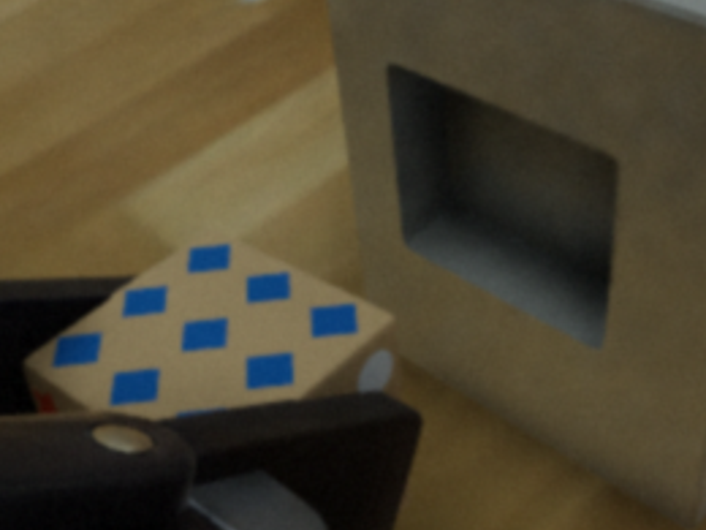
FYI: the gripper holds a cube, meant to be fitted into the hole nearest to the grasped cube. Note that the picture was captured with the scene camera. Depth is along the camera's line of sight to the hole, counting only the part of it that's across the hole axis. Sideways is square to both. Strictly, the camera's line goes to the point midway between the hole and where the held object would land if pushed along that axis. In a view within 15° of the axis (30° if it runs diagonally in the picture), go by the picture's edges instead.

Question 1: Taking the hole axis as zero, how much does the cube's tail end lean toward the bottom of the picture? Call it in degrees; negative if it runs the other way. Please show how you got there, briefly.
Leading end at (317, 360)
10 mm back along its center line: (259, 406)
If it were straight, that would be at (260, 412)
The difference has a component of 5.5 px toward the top of the picture
At about 8.44 px/mm, that's 5.5 / 8.44 = 0.7 mm
Its tail end leans asin(0.7 / 10) = 4° that way, so its leading end points toward the bottom of the picture
So: -4
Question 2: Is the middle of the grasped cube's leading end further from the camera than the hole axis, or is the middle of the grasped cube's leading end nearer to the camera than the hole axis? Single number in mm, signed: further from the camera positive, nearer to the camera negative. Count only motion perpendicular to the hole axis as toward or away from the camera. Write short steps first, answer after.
Leading end at (317, 360), hole at (495, 208)
Gap along the axis ≈ 28.9 mm
Pushed straight in, it lands at (460, 228)
Its miss has a component of 39.3 px further from the camera
Scale that way ≈ 4.35 px/mm
Offset = 39.3 / 4.35 = 9.0 mm
So: 9.0
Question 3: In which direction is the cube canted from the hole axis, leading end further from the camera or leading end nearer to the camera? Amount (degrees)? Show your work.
If it were straight, the cube would be seen about 66° from end-on
It's seen about 61° from end-on
Its tail end leans 66 - 61 = 5° nearer to the camera, so its leading end points further from the camera
So: 5° further
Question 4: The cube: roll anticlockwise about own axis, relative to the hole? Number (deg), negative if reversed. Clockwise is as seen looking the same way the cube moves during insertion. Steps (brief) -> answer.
Across its leading end, its midline runs from (236, 314) to (410, 413)
Matched to the hole, that would run from (234, 306) to (410, 421)
So it's rolled about 5° anticlockwise
So: 5
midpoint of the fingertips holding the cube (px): (267, 417)
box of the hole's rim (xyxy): [385, 59, 620, 354]
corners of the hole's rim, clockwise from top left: (385, 59), (620, 157), (604, 354), (402, 246)
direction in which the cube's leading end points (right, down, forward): [0.70, -0.47, 0.54]
